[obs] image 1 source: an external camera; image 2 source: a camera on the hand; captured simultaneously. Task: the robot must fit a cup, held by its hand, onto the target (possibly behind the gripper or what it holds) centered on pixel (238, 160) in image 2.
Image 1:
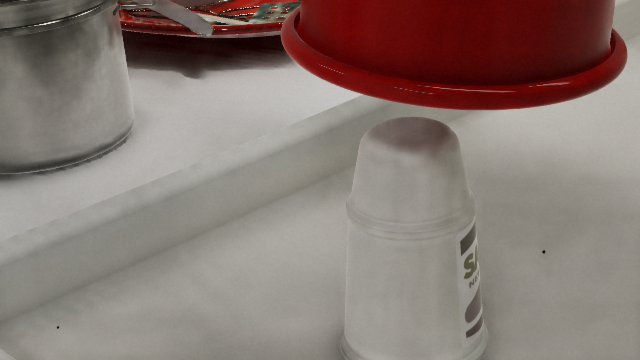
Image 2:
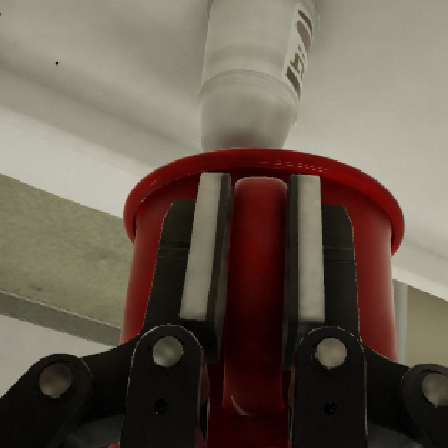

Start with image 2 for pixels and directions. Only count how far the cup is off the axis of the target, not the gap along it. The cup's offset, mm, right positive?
12.2 mm
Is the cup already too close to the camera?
Yes
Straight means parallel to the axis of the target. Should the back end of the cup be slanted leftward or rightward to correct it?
It should be slanted leftward.
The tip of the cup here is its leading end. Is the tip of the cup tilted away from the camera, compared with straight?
Yes
